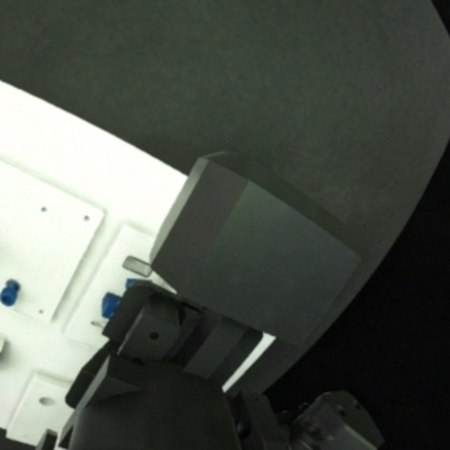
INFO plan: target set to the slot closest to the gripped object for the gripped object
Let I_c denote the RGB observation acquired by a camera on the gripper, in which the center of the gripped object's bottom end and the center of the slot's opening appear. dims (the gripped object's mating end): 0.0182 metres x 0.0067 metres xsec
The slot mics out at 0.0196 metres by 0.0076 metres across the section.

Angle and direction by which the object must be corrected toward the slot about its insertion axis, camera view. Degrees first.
16° clockwise

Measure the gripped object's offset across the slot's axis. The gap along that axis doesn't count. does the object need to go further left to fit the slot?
no
